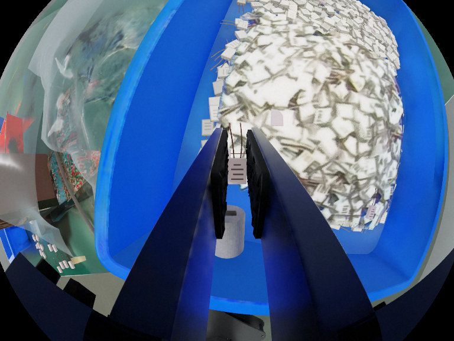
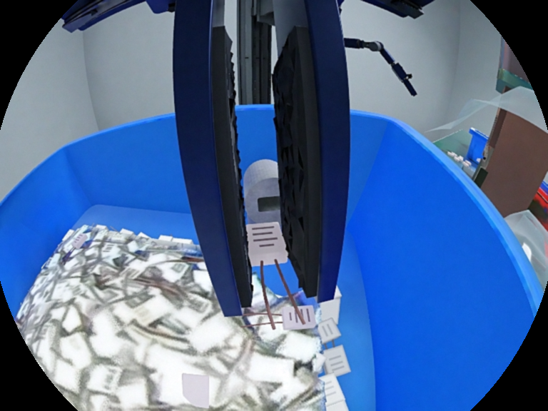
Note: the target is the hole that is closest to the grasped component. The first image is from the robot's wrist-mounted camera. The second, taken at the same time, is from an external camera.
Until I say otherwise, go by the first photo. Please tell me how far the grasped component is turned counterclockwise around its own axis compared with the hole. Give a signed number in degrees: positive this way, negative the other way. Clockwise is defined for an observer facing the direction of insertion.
-1
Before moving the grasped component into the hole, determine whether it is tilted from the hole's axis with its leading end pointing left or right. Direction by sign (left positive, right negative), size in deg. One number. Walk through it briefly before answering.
Leading end at [237, 183]
30 mm back along its center line: [237, 130]
If it were straight, that would be at [237, 130]
The difference has a component of 0.2 px left
At about 1.85 px/mm, that's 0.2 / 1.85 = 0.1 mm
Its rear end leans asin(0.1 / 30) = 0° that way
Answer: 0
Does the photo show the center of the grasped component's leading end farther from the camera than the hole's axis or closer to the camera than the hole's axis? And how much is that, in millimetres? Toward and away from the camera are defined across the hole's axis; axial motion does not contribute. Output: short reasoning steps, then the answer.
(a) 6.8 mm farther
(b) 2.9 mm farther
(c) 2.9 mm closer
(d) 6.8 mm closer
The first photo: leading end at [237, 183], hole at [226, 213]
The second photo: leading end at [262, 228], hole at [272, 203]
Let g be the gap along the axis, d the offset away from the first photo's camera, and s the offset to the right in the first photo
s ≈ 6.6 mm
In the first photo it looks 16.9 mm out along the axis: 0.87 g + 0.49 d - 0.02 s = 16.9
In the second photo it looks 6.4 mm out along the axis: 0.48 g + 0.85 d - 0.2 s = 6.4
Solving: g = 21.2 mm, d = -2.9 mm
Answer: c
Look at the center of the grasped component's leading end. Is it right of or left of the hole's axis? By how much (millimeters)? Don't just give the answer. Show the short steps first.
Leading end at [237, 183], hole at [226, 213]
Gap along the axis ≈ 21.0 mm
Pushed straight in, it lands at [237, 215]
Its miss has a component of 10.5 px right
Scale that way ≈ 1.59 px/mm
Offset = 10.5 / 1.59 = 6.6 mm
Answer: Right, 6.6 mm
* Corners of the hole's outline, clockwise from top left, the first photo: [217, 210], [236, 210], [236, 215], [215, 215]
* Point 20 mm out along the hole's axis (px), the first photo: [226, 183]
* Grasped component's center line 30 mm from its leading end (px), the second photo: [279, 309]
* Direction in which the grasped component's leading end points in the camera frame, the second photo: [-0.16, -0.48, 0.86]
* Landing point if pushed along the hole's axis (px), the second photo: [256, 199]
